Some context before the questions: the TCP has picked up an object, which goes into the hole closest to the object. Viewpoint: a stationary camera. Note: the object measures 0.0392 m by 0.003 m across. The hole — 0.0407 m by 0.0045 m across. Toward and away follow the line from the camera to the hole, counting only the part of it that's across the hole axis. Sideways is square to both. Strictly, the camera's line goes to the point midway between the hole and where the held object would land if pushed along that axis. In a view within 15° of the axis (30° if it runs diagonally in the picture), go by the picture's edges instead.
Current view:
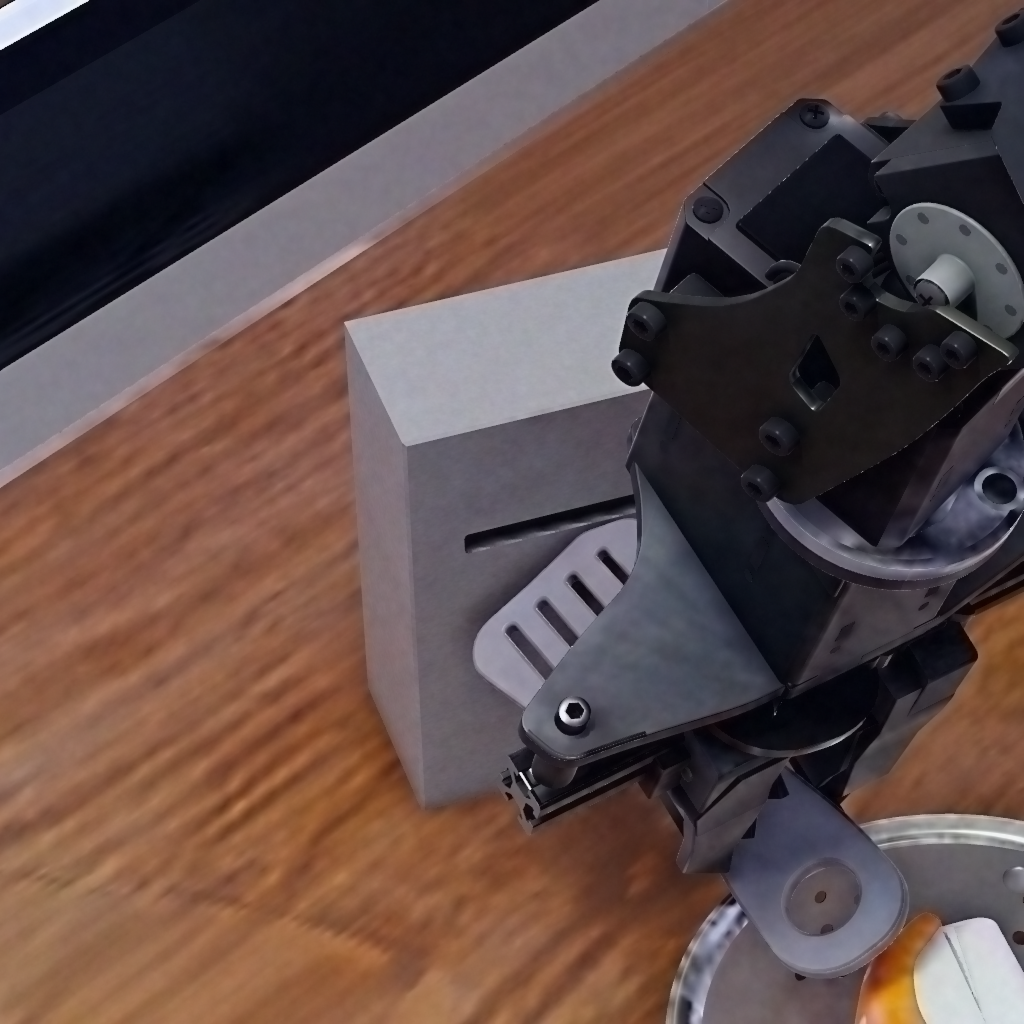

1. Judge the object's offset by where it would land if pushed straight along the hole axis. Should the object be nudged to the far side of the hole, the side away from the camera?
No

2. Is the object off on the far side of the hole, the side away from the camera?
Yes

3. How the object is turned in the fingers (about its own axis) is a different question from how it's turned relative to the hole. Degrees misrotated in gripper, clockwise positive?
-25.1°

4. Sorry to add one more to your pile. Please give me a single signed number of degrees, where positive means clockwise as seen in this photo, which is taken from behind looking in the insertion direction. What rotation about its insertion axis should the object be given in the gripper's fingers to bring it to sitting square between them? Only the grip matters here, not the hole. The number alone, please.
25.1

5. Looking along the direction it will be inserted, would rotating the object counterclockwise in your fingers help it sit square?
No

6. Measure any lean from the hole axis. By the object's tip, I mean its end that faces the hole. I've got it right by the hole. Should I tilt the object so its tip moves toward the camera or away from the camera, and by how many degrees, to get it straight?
Tip away from the camera, 4.8°

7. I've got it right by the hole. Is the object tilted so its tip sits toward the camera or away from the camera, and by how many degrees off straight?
Tip toward the camera, 4.8°

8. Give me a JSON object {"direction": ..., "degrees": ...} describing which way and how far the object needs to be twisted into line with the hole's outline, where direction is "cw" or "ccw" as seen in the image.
{"direction": "cw", "degrees": 26.1}

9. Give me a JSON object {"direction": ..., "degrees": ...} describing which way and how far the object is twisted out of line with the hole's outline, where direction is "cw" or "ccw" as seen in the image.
{"direction": "ccw", "degrees": 26.1}

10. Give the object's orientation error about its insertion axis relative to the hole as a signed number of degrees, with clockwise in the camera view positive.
-26.1°

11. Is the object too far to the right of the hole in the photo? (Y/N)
N

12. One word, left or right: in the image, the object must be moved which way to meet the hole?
right

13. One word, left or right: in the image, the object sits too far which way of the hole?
left

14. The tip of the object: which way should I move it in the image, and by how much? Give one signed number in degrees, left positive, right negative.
-11.4°

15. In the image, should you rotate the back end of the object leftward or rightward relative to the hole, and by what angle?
Leftward, 11.4°
